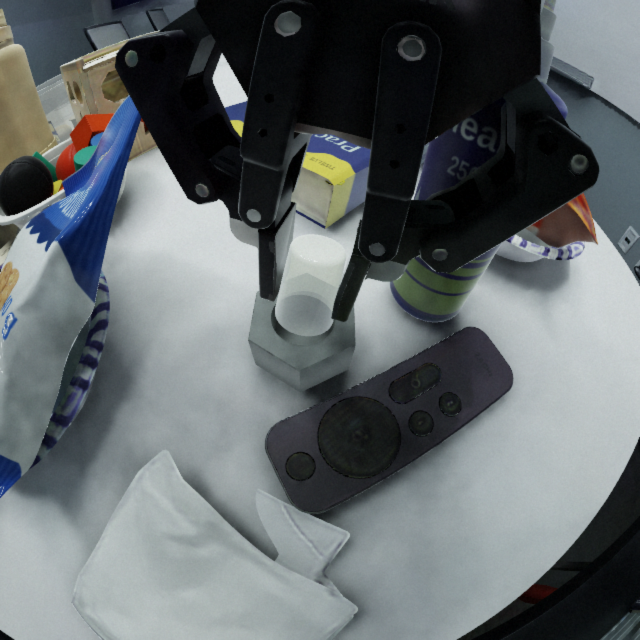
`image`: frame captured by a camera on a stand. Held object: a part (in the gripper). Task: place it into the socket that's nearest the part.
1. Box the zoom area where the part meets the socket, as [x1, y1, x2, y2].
[240, 210, 410, 380]
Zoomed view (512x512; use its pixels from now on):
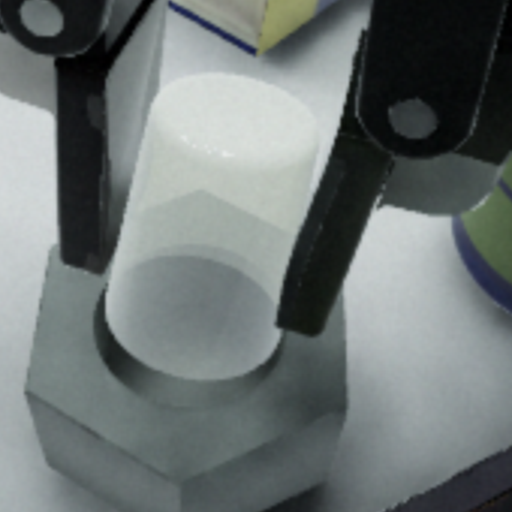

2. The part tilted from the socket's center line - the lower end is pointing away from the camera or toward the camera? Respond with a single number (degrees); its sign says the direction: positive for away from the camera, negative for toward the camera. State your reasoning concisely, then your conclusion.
Lower end at x=193, y=313
30 mm back along its center line: x=230, y=148
If it were straight, that would be at x=194, y=178
The difference has a component of 35.2 px away from the camera
At about 5.69 px/mm, that's 35.2 / 5.69 = 6.2 mm
Its rear end leans asin(6.2 / 30) = 12° that way, so its lower end points toward the camera
Answer: -12

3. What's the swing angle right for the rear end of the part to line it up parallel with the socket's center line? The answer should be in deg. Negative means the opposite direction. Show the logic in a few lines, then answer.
Lower end at x=193, y=313
30 mm back along its center line: x=230, y=148
If it were straight, that would be at x=194, y=178
The difference has a component of 35.8 px right
At about 7.87 px/mm, that's 35.8 / 7.87 = 4.5 mm
Its rear end leans asin(4.5 / 30) = 9° that way, so its lower end points left
Answer: -9

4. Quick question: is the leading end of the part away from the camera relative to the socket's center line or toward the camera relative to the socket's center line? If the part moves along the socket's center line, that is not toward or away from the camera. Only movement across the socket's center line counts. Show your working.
Lower end at x=193, y=313, socket at x=190, y=320
Gap along the axis ≈ 6.2 mm
Pushed straight in, it lands at x=193, y=336
Its miss has a component of 15.6 px toward the camera
Scale that way ≈ 5.34 px/mm
Offset = 15.6 / 5.34 = 2.9 mm
Answer: toward

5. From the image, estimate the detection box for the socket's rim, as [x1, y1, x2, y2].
[93, 244, 288, 406]

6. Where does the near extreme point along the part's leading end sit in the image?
x=196, y=380

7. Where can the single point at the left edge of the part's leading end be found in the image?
x=105, y=303

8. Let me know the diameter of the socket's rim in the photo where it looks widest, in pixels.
195 px

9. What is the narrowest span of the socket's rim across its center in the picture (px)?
162 px

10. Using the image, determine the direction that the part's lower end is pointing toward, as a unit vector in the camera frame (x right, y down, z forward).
[-0.19, 0.70, 0.69]

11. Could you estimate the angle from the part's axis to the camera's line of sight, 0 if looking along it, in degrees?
47°

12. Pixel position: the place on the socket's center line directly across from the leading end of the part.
x=190, y=298
